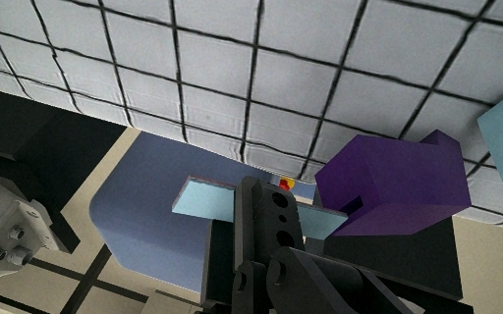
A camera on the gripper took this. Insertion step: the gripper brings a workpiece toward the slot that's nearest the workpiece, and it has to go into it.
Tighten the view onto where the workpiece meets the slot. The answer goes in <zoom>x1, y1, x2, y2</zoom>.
<zoom>180, 74, 420, 314</zoom>
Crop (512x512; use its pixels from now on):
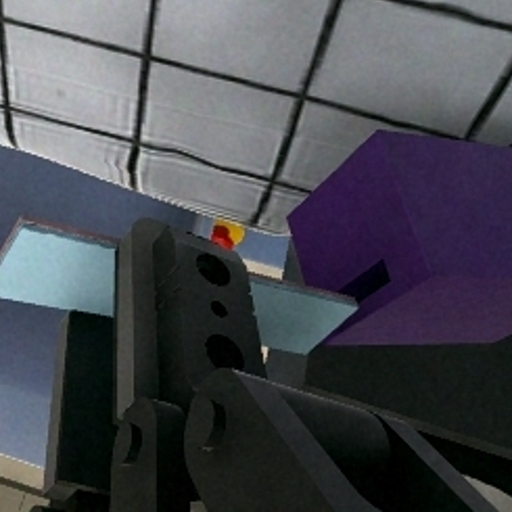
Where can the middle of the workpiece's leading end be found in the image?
(329, 326)
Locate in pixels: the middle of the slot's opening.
(356, 290)
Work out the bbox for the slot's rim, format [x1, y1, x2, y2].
[326, 258, 391, 319]
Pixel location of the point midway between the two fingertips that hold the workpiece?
(145, 312)
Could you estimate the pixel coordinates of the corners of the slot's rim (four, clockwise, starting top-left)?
(326, 298), (383, 258), (391, 281), (332, 319)
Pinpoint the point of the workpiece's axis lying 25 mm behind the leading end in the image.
(238, 307)
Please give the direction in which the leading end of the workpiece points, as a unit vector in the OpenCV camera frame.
[0.87, 0.26, 0.43]
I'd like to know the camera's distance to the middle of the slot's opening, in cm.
16.2 cm
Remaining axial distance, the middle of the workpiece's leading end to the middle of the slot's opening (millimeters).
5 mm
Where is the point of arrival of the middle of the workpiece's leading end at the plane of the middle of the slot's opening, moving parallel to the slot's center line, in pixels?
(348, 326)
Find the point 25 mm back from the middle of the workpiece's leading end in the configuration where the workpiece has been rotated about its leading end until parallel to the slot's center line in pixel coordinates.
(230, 327)
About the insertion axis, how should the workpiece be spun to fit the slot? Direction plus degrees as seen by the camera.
CW 12°
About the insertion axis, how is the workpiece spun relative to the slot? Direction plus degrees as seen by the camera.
CCW 12°
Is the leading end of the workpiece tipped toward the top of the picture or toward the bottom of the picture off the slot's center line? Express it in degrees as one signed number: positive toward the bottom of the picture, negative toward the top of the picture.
+10
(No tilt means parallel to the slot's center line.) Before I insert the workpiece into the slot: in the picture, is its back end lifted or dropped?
Lifted
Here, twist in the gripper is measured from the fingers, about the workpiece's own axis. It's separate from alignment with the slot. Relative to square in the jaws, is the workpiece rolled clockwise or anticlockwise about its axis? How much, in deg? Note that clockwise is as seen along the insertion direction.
0°
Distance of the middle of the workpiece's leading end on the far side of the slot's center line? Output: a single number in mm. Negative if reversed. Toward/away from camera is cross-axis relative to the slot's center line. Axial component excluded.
+3
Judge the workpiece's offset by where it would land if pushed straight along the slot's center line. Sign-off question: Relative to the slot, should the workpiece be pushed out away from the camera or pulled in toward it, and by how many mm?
In toward the camera, 3 mm
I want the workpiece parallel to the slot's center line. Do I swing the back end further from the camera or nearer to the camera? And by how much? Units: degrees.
5° further
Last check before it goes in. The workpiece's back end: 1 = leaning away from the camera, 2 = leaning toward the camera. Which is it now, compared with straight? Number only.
2
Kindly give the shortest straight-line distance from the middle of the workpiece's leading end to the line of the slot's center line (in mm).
9
